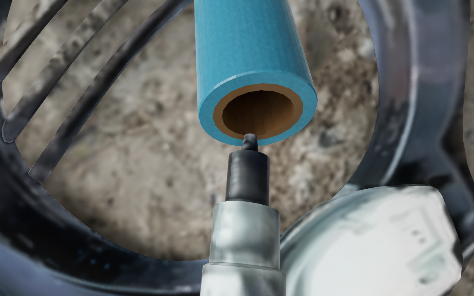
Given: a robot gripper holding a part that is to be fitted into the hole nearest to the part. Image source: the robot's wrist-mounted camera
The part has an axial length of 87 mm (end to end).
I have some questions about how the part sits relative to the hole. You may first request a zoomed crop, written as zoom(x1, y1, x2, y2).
zoom(110, 0, 390, 280)
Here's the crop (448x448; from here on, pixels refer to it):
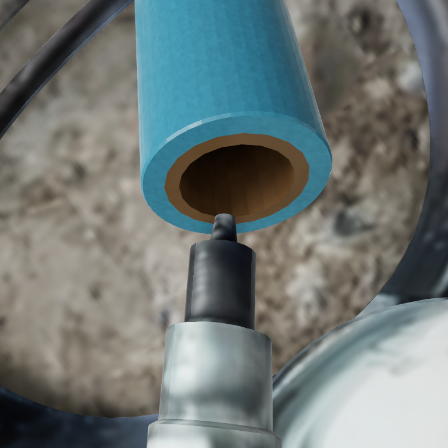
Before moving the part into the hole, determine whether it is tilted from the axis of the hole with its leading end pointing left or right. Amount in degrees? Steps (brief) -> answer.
Leading end at (225, 217)
30 mm back along its center line: (218, 374)
If it were straight, that would be at (246, 369)
The difference has a component of 29.5 px left
At about 6.01 px/mm, that's 29.5 / 6.01 = 4.9 mm
Its rear end leans asin(4.9 / 30) = 9° that way, so its leading end points right
So: 9° right
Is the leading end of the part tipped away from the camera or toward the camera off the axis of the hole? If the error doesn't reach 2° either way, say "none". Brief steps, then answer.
If it were straight, the part would be seen about 56° from end-on
It's seen about 62° from end-on
Its rear end leans 62 - 56 = 6° away from the camera, so its leading end points toward the camera
So: toward
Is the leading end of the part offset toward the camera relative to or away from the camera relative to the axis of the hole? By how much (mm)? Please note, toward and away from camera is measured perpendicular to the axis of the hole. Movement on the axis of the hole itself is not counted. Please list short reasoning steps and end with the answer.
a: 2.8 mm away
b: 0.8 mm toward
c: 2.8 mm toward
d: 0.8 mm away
Leading end at (225, 217), hole at (236, 184)
Gap along the axis ≈ 5.5 mm
Pushed straight in, it lands at (221, 195)
Its miss has a component of 8.4 px away from the camera
Scale that way ≈ 3.02 px/mm
Offset = 8.4 / 3.02 = 2.8 mm
So: a
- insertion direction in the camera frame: [-0.09, -0.85, 0.53]
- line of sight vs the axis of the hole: 53°
